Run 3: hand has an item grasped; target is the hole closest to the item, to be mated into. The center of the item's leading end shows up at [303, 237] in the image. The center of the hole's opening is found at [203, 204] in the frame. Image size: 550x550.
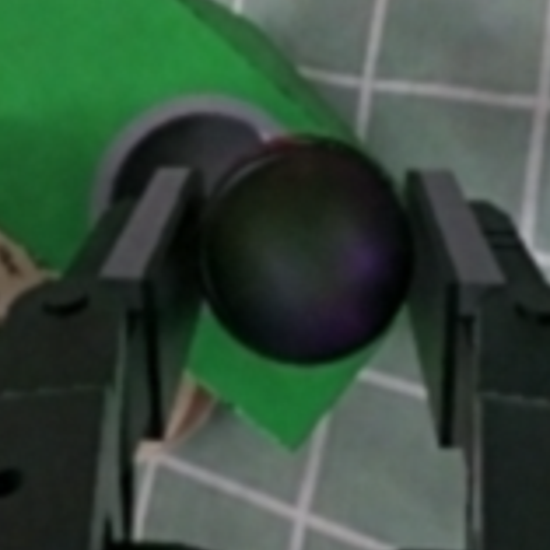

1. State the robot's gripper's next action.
Swing the item's rear end 15° right and 11° down in the image, pivoting on its leading end. Shift the item 12.7 mm left. Then guide it straight in.
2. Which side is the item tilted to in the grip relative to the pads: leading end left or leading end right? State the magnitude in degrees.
left, 1°
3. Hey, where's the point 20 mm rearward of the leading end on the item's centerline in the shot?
[304, 253]
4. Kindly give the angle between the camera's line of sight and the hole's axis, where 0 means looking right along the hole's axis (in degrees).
16°
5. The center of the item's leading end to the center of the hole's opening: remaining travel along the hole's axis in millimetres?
26.6 mm
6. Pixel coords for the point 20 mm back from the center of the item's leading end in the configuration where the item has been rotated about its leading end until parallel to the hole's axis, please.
[342, 279]
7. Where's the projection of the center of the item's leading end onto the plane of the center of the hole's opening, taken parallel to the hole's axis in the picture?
[267, 199]
